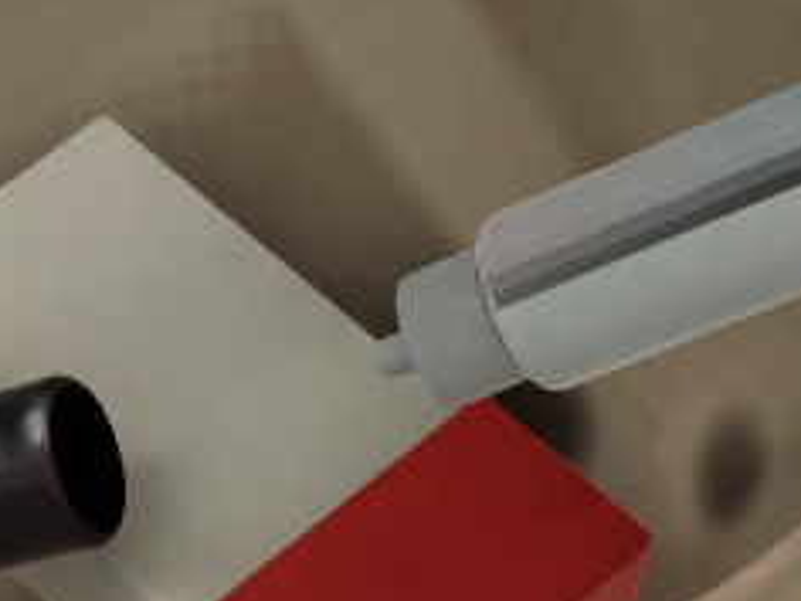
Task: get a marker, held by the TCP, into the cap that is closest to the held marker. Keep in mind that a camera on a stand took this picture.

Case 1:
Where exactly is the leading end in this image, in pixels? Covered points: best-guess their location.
[376, 364]
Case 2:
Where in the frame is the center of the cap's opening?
[88, 458]
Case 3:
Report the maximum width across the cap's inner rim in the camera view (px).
154 px
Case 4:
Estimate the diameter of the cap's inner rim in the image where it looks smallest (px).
63 px
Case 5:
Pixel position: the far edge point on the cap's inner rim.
[118, 450]
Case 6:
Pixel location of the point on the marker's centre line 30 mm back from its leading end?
[711, 225]
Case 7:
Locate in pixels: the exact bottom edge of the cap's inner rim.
[107, 533]
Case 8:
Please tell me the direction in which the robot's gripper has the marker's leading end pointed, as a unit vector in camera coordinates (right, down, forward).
[-0.79, 0.32, 0.52]
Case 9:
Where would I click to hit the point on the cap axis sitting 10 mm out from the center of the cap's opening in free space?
[196, 430]
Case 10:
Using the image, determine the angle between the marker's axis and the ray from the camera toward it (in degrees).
68°
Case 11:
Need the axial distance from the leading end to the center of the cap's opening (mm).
24.8 mm
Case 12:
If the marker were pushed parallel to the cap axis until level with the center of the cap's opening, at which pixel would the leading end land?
[105, 437]
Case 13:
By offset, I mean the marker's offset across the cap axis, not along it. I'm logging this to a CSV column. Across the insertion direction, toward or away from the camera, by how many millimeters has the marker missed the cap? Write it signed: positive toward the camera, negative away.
-4.5
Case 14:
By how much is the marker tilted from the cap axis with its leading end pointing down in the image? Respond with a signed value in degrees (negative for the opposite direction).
+7
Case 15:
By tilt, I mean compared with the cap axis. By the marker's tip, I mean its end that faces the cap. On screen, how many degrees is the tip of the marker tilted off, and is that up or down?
7°, down
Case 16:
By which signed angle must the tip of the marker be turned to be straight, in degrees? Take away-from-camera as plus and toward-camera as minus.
-2°
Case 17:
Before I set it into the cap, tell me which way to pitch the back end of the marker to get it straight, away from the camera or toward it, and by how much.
Away from the camera by 2°
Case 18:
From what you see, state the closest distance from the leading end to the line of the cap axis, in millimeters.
4.7 mm
